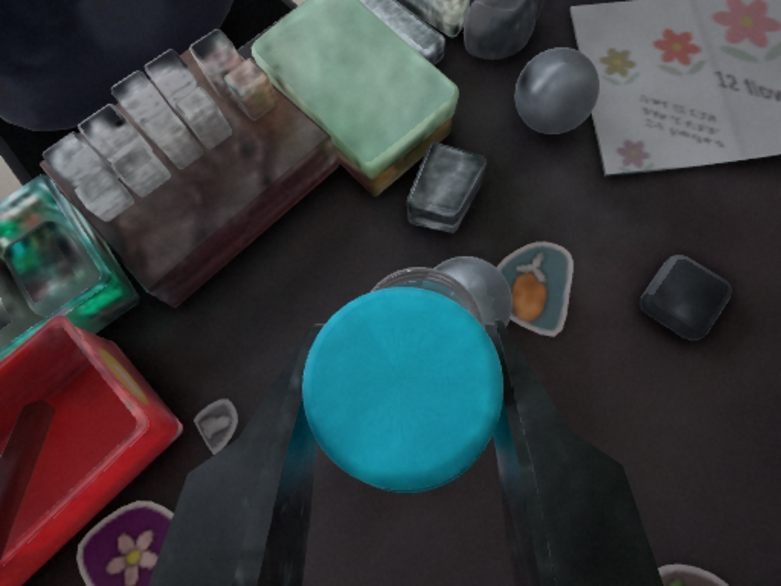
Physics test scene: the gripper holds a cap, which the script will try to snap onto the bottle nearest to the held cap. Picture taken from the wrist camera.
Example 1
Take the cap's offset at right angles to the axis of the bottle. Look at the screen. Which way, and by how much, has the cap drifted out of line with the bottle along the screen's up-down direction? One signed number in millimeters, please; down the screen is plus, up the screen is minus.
+15.4 mm
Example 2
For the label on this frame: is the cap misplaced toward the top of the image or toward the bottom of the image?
Bottom
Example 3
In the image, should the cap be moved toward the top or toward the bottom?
Top
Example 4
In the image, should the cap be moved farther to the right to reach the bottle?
Yes
